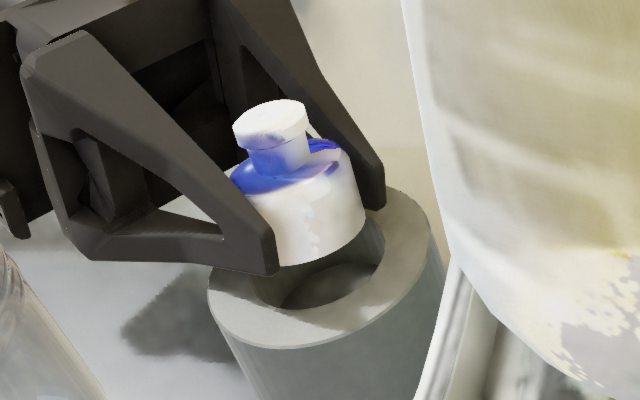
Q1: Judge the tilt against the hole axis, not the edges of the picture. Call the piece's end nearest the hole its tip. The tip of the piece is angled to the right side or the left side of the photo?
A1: It is angled to the left side.

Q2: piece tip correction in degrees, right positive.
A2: 5

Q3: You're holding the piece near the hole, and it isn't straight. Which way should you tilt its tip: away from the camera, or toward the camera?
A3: away
